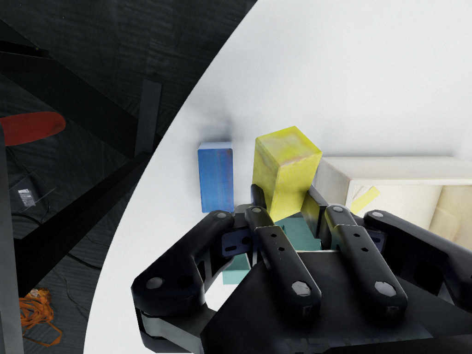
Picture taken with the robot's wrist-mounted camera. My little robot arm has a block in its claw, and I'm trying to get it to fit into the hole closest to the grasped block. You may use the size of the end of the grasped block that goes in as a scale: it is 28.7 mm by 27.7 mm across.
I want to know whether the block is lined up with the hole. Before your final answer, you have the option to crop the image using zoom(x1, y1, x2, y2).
zoom(180, 90, 400, 310)
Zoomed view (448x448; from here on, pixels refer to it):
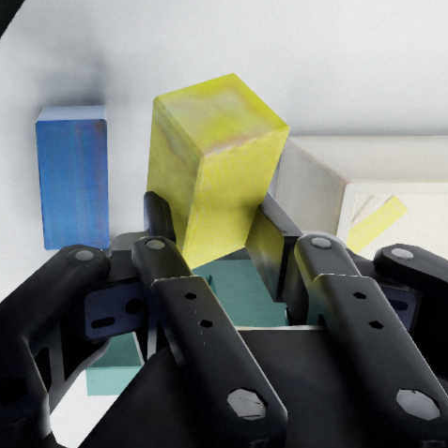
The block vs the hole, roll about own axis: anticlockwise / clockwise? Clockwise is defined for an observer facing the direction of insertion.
anticlockwise
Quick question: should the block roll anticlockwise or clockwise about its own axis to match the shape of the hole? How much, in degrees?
clockwise, 23°
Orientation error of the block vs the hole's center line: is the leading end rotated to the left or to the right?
left
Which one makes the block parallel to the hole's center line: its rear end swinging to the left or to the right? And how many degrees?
left, 3°
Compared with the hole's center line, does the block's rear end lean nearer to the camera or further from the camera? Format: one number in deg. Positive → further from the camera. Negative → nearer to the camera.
-15
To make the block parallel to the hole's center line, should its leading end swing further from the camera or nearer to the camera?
nearer
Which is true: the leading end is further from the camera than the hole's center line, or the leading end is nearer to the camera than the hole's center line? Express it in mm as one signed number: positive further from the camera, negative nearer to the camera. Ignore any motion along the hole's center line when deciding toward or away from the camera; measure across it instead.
+0.5
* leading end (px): (194, 231)
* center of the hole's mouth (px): (182, 301)
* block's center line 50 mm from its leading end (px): (214, 135)
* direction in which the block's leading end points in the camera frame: [0.01, 0.66, 0.75]
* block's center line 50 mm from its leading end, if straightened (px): (207, 110)
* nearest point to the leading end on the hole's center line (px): (189, 231)
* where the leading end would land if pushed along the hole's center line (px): (186, 301)
